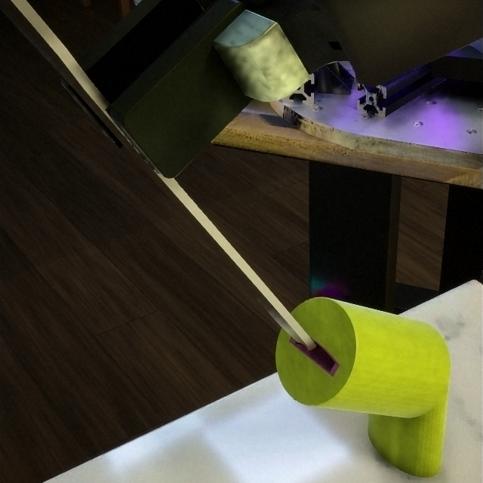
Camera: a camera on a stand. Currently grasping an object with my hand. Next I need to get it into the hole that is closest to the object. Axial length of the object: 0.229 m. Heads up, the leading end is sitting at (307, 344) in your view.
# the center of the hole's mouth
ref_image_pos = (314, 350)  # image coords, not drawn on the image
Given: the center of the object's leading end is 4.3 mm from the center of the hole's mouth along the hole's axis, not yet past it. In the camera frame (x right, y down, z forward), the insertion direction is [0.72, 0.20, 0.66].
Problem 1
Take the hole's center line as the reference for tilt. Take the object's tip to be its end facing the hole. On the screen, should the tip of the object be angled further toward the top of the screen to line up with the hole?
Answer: Yes
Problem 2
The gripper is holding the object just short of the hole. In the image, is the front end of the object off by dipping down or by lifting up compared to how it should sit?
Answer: down
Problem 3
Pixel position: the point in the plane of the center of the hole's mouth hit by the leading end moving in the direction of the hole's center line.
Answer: (316, 345)
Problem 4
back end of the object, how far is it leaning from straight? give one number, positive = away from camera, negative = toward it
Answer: -11°
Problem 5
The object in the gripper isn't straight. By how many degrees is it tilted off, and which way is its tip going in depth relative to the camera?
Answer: 11°, tip away from the camera
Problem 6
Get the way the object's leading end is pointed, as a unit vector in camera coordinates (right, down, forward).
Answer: [0.46, 0.56, 0.69]
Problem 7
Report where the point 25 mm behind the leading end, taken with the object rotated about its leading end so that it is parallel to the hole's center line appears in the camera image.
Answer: (249, 333)
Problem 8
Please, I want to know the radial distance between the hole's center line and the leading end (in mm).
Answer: 2
